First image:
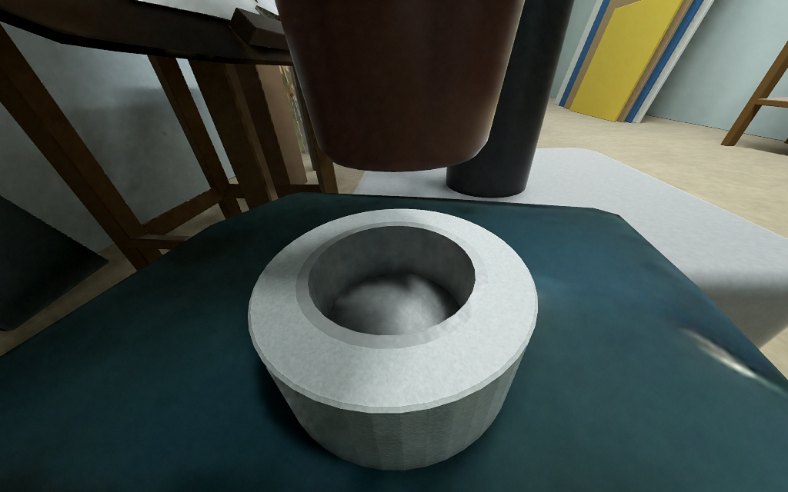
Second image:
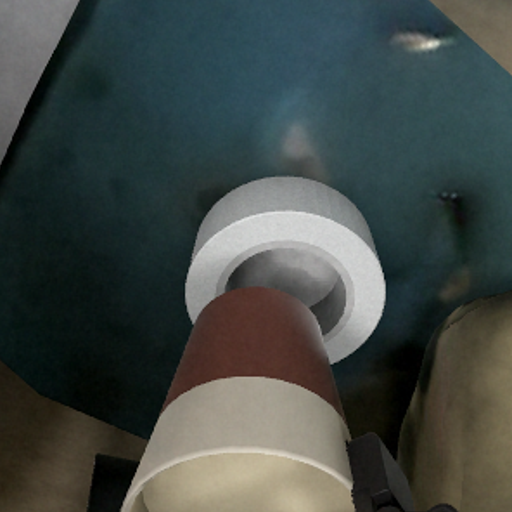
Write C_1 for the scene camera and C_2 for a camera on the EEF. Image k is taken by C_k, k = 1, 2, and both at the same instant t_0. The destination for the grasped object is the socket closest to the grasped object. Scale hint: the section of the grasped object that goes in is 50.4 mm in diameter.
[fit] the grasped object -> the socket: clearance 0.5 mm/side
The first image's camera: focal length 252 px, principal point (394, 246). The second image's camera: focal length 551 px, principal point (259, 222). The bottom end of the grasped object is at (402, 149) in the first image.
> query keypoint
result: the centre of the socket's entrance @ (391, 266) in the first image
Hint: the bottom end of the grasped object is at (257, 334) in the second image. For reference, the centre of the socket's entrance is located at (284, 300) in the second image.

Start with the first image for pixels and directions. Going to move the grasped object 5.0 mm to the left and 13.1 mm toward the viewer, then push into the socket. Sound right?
Yes. It's already straight, so go ahead.
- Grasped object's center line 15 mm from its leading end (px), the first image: (400, 87)
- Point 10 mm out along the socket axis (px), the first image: (389, 239)
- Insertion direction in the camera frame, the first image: [0.05, 0.82, 0.56]
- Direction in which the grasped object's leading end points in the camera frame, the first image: [0.04, 0.83, 0.56]
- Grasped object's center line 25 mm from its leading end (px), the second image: (254, 385)
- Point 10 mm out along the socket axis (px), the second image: (285, 315)
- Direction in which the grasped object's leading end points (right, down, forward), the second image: [0.03, -0.47, 0.88]
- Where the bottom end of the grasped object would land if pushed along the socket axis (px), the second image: (259, 282)
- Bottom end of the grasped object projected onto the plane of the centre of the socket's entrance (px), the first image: (404, 242)
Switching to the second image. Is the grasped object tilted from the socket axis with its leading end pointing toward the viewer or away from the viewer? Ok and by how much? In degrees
Away, 0.7 degrees
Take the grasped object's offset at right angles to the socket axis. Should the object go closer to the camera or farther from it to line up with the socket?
Farther
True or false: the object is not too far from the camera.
True
